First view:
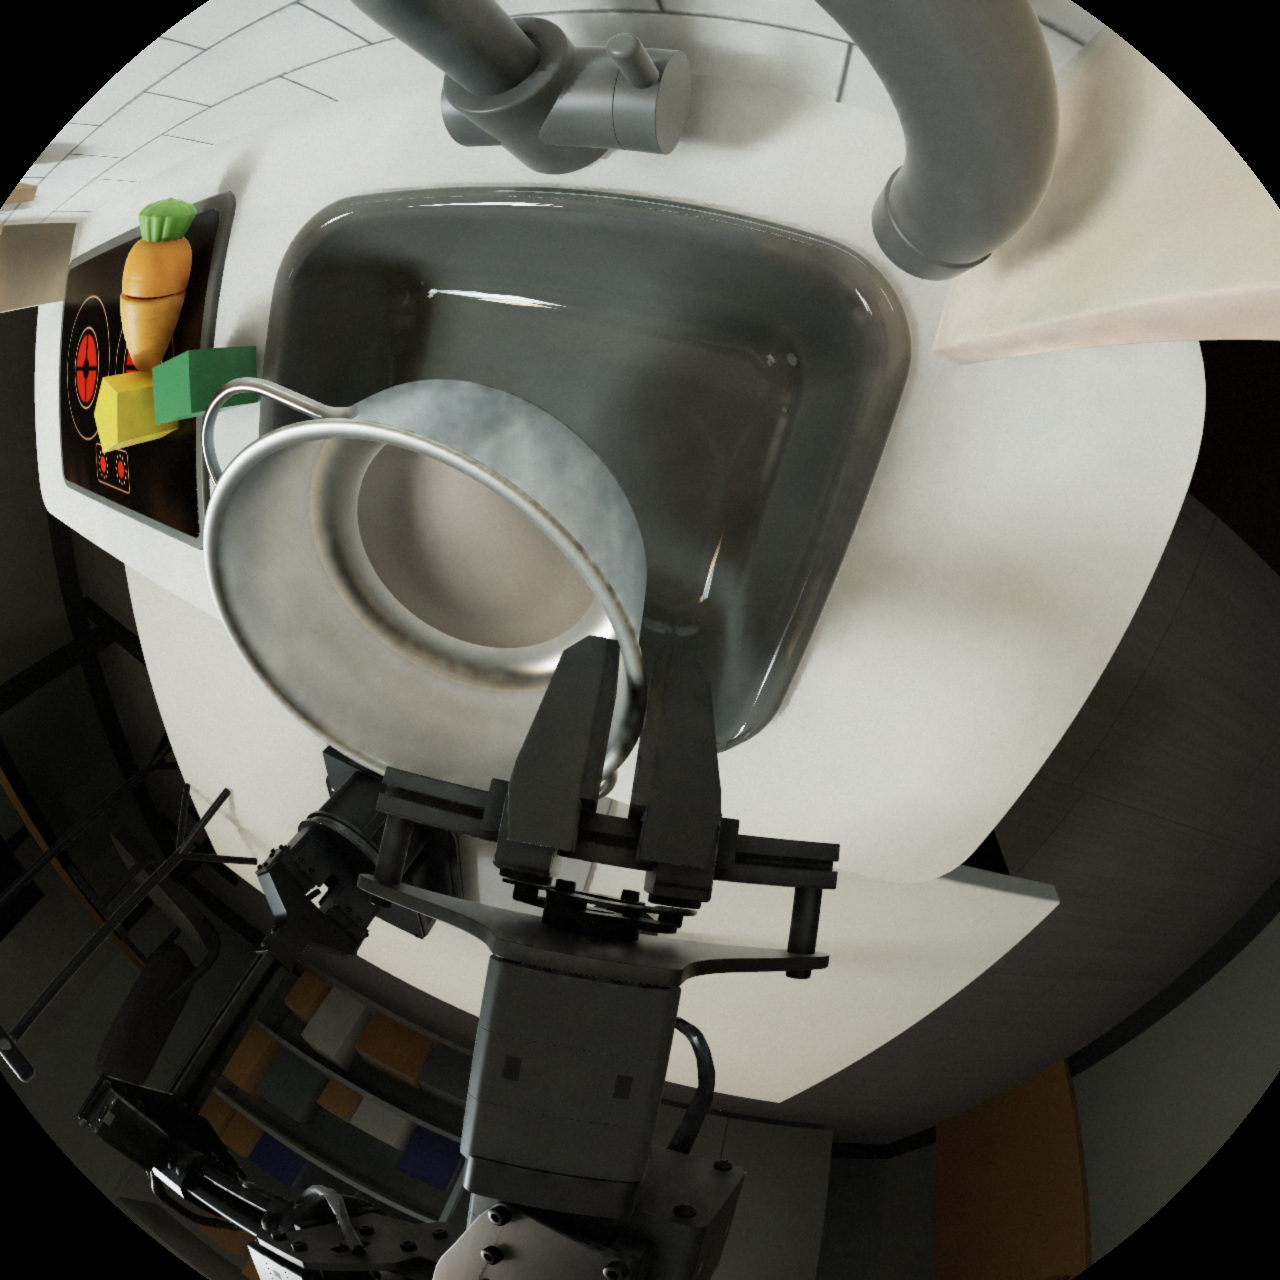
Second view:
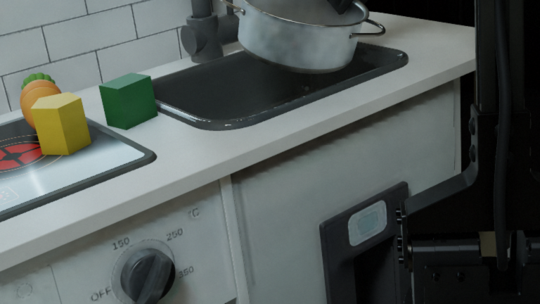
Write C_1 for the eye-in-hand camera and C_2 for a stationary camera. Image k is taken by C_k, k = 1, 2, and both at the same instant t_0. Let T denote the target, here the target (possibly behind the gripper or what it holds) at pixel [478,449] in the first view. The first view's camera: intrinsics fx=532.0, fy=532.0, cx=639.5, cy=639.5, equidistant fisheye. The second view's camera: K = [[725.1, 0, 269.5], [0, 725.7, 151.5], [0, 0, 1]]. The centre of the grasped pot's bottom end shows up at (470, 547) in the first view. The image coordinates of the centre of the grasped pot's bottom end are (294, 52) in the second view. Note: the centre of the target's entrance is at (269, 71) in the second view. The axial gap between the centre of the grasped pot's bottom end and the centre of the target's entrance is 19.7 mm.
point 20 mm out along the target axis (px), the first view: (445, 457)
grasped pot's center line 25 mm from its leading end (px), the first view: (436, 597)
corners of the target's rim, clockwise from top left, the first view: (293, 218), (904, 285), (729, 761), (267, 584)
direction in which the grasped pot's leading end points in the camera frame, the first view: [0.14, -0.67, 0.73]
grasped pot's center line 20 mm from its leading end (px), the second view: (297, 33)
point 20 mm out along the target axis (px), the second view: (267, 51)
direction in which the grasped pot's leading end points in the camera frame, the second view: [-0.16, 0.85, 0.50]
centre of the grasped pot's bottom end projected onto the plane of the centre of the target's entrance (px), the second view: (296, 72)
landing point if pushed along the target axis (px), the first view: (500, 531)

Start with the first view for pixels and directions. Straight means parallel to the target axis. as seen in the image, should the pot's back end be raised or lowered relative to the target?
it should be raised.

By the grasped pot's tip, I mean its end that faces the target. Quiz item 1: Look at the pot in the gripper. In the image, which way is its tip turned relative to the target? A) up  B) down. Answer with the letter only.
A

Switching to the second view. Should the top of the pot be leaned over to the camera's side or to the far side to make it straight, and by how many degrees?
To the far side, 7 degrees.

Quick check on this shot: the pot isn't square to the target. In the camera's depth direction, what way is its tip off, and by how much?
Away from the camera, 7°
